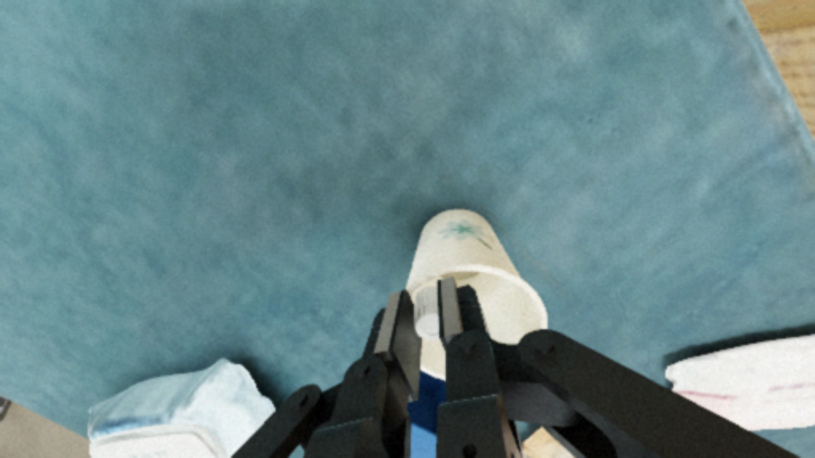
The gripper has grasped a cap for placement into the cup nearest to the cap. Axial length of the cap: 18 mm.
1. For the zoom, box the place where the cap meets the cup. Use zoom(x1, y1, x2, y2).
zoom(200, 118, 540, 458)
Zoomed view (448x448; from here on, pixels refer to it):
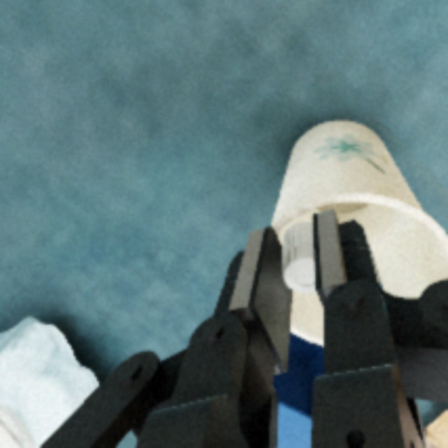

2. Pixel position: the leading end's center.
(305, 239)

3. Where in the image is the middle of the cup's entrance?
(352, 280)

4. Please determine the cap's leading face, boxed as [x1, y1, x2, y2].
[282, 221, 327, 257]

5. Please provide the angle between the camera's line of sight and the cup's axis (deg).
44

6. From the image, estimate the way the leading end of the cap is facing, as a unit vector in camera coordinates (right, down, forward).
[0.04, -0.41, 0.91]

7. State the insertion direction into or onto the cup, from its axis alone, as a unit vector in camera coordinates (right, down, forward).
[0.07, -0.42, 0.91]

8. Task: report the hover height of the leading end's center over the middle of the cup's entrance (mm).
3.0

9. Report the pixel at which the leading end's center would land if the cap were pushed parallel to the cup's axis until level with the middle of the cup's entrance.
(305, 234)

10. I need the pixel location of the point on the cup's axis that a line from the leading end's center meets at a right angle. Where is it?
(353, 286)

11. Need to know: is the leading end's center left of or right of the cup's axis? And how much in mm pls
15.3 mm left

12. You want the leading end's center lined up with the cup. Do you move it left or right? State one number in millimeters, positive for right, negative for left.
15.3

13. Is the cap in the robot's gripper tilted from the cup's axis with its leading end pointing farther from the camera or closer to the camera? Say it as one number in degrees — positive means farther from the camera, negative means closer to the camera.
0

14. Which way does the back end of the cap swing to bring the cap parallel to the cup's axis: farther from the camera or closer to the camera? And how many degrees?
0°

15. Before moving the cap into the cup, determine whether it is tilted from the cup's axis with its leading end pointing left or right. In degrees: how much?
2° left

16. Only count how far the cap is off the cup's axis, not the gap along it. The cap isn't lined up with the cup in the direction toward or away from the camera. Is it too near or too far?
Too near

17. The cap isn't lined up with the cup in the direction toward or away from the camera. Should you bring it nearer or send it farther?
Farther
